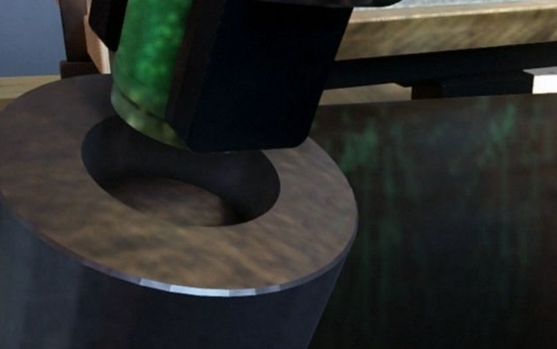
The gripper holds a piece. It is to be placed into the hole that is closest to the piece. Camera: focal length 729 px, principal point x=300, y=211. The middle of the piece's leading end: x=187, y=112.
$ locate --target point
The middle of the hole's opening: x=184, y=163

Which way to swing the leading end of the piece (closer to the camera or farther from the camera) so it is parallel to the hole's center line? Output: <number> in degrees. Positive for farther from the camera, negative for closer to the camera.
1
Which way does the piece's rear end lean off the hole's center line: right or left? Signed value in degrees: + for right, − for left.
1
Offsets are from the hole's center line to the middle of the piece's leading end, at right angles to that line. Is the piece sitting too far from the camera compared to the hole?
Yes
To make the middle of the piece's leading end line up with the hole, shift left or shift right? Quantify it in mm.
right, 1.4 mm
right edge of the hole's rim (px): x=280, y=187
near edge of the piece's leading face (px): x=178, y=149
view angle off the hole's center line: 58°
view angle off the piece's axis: 63°
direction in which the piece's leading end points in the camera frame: [-0.31, 0.80, 0.52]
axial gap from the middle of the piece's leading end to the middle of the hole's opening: 2.9 mm
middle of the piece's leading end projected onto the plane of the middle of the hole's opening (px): x=183, y=127
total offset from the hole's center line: 11.0 mm
